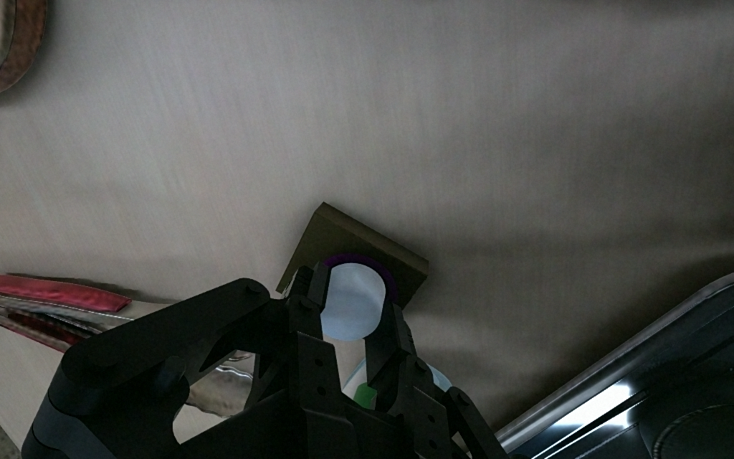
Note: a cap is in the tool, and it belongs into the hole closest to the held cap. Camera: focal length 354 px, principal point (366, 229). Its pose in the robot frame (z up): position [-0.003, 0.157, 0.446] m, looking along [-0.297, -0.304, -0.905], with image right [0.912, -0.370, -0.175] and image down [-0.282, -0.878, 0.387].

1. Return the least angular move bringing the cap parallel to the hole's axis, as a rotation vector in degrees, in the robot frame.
[-6, -5, 0]

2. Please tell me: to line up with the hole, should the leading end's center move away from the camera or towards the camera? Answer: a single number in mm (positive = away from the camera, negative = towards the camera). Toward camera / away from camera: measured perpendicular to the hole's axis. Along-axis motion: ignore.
4

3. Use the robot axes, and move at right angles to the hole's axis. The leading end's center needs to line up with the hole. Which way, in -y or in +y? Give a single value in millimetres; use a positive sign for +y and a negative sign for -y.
-4

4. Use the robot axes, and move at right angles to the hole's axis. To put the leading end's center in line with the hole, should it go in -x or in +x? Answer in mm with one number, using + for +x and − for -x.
-2

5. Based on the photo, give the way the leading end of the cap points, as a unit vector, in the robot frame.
[-0.08, 0.11, -0.99]

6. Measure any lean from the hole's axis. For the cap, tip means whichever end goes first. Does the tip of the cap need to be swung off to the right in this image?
Yes.

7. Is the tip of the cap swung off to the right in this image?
No.
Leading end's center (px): (353, 289)
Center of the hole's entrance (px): (354, 291)
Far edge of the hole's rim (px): (344, 317)
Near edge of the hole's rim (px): (365, 263)
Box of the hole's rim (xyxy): [321, 261, 389, 319]
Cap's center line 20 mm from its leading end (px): (348, 317)
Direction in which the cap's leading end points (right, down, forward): [0.06, -0.46, 0.89]
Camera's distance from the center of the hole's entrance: 18.5 cm
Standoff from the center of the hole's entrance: 5 mm
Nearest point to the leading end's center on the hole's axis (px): (352, 296)
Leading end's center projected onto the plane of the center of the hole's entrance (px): (355, 284)
